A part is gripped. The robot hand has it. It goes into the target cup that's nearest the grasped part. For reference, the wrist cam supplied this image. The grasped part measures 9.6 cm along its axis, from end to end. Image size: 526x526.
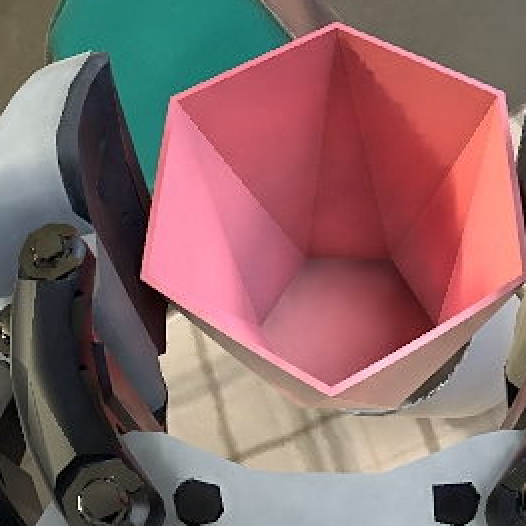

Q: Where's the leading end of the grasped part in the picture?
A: [348, 331]

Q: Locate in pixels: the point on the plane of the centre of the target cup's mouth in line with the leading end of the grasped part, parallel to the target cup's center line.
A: [372, 339]

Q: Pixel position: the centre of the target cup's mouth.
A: [373, 306]

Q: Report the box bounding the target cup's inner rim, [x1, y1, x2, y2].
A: [280, 206, 477, 412]

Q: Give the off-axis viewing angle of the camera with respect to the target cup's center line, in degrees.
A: 25.7

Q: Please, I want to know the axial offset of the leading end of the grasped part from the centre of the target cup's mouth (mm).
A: 18.6

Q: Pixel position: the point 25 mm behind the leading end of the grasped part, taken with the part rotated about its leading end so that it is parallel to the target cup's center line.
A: [309, 316]

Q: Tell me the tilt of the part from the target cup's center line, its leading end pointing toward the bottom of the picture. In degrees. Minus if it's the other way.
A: +14.7

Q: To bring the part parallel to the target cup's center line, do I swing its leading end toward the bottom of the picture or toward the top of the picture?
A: Up

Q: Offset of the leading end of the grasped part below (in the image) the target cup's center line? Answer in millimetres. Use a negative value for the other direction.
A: +10.2

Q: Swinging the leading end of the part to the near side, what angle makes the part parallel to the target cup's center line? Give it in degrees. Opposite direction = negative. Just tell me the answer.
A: +19.1

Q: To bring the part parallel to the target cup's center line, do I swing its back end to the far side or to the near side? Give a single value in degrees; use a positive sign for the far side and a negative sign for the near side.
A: +19.1

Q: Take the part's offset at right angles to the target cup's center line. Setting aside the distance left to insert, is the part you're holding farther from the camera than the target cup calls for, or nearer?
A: Nearer

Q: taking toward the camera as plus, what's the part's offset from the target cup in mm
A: +4.7 mm

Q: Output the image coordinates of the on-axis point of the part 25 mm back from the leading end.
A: [346, 306]
